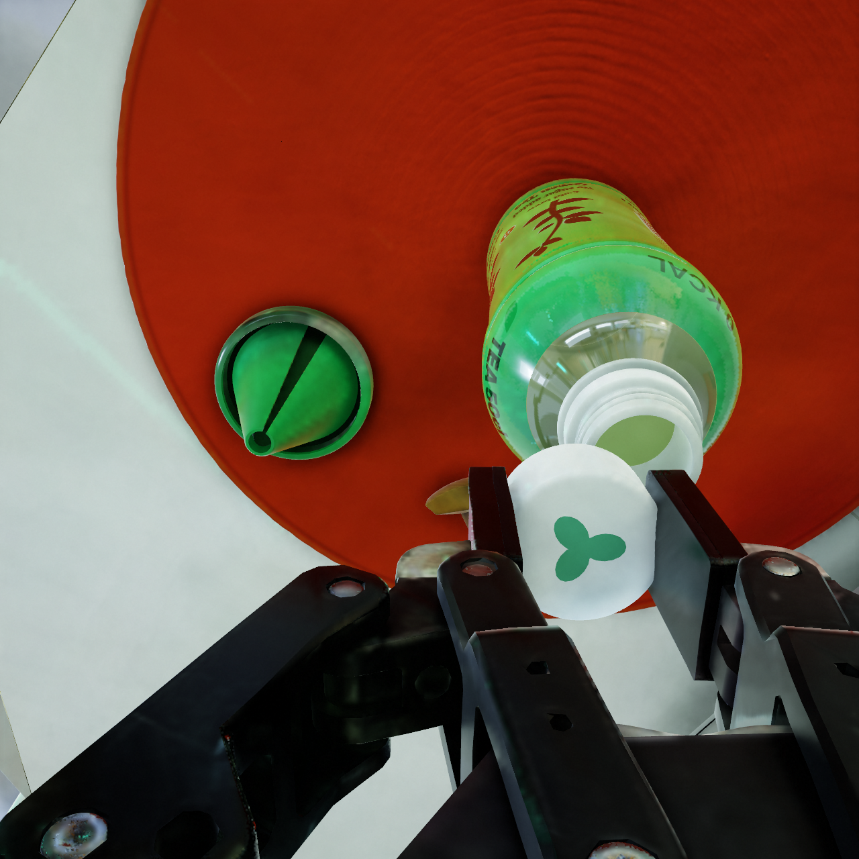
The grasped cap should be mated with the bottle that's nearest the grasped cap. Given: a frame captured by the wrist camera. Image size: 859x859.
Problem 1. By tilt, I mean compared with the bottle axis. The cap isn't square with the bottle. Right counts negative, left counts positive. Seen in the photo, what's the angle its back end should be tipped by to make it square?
5.9°
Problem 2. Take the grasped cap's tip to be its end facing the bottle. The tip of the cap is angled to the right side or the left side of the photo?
It is angled to the left side.
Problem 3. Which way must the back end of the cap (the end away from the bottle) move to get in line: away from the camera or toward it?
Away from the camera
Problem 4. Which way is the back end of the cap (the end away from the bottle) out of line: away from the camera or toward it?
Toward it
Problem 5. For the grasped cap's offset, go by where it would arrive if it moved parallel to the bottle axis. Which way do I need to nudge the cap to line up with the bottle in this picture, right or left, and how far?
Right, 16.5 mm
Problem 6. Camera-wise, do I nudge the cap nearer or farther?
nearer
